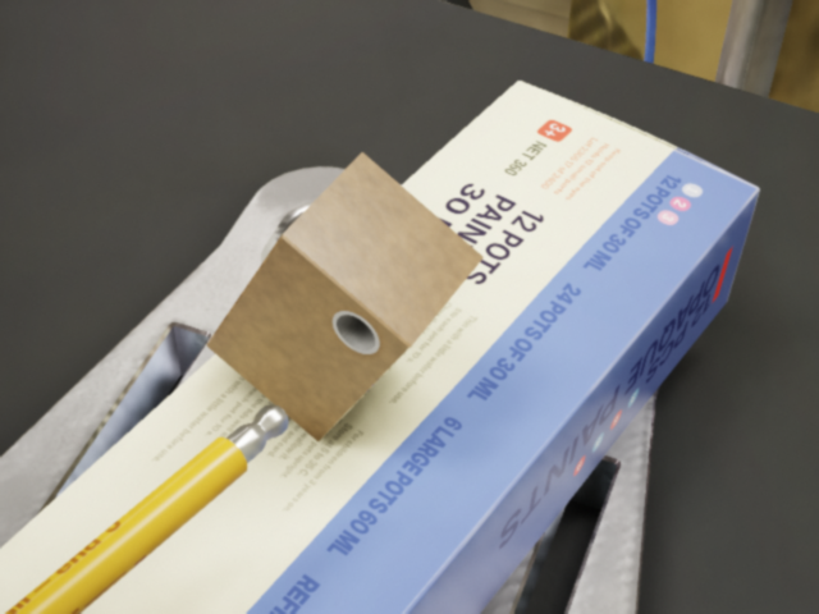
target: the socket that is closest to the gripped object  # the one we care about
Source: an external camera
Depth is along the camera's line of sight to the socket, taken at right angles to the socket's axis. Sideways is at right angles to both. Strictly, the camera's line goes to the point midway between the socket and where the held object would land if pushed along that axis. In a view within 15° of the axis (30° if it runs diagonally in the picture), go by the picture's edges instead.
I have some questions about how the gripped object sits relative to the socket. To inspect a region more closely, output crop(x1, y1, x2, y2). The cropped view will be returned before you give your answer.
crop(130, 210, 440, 520)
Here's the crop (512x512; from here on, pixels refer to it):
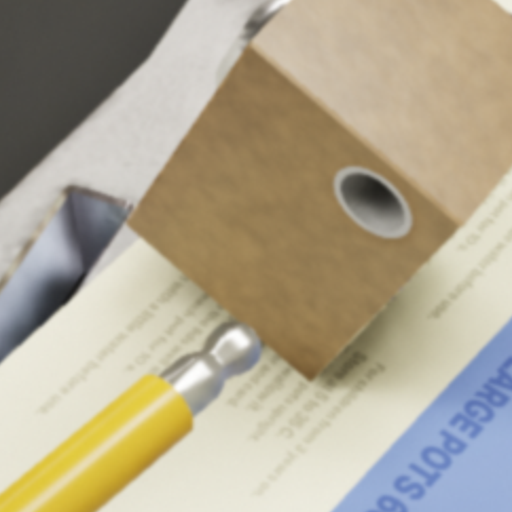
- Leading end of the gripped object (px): (249, 335)
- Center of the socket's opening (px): (372, 202)
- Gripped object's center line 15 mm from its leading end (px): (146, 421)
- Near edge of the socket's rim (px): (386, 186)
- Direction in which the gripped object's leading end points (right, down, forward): [0.66, -0.55, 0.52]
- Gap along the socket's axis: 23 mm
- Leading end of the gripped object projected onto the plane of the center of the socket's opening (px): (366, 199)
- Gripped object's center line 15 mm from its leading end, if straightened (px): (165, 431)
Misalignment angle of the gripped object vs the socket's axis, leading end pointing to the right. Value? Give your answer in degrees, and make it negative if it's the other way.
8
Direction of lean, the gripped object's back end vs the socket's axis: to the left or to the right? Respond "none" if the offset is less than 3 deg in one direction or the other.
Left
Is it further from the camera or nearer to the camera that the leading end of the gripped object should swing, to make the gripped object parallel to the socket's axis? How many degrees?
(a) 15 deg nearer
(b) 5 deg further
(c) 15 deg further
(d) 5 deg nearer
b
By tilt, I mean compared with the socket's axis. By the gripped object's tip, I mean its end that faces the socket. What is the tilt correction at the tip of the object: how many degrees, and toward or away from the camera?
5° away from the camera
